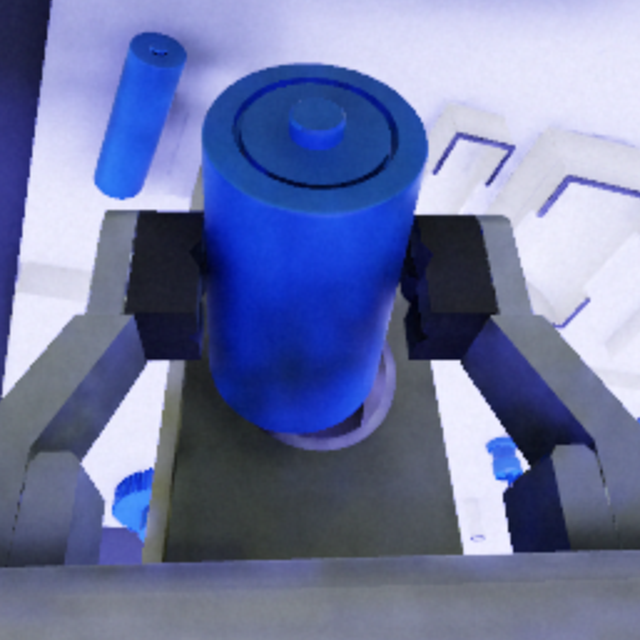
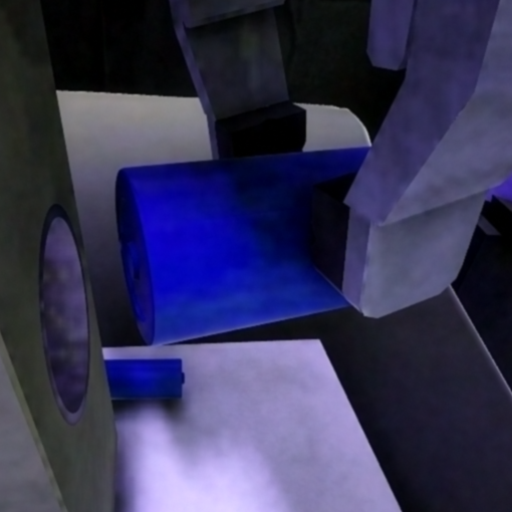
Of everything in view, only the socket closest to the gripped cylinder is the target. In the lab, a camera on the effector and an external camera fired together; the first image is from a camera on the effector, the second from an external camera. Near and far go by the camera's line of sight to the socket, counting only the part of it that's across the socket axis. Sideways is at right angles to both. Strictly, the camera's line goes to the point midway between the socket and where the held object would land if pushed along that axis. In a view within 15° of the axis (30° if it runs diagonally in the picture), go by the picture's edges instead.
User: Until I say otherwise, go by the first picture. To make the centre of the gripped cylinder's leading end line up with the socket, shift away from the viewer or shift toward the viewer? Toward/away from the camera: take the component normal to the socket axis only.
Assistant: Away
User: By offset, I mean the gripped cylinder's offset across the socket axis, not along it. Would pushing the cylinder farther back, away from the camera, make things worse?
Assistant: No
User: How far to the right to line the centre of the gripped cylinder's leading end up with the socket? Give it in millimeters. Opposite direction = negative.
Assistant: 3.0
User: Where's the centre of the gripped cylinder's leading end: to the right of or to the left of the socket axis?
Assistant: Left
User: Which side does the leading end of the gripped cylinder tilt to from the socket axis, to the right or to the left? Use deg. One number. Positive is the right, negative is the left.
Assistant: 12
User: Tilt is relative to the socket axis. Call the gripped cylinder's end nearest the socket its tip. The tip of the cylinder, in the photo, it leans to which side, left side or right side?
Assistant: right
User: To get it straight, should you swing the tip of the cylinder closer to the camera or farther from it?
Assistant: closer
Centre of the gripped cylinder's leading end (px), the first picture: (294,352)
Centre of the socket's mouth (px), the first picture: (309,355)
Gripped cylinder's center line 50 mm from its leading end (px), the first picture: (313,167)
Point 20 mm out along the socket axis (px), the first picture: (338,301)
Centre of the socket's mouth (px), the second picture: (70,316)
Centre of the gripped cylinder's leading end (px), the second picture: (130,262)
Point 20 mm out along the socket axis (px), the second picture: (177,310)
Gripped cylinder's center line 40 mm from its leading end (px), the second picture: (312,235)
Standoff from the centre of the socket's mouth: 11.6 mm
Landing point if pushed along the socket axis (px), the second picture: (68,265)
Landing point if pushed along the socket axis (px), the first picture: (278,382)
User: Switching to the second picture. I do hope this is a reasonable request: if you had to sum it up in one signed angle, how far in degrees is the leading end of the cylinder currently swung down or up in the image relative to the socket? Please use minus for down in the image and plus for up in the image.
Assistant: -6°
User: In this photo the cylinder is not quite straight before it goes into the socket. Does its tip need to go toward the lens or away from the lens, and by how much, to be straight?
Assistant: Away from the lens, 11°
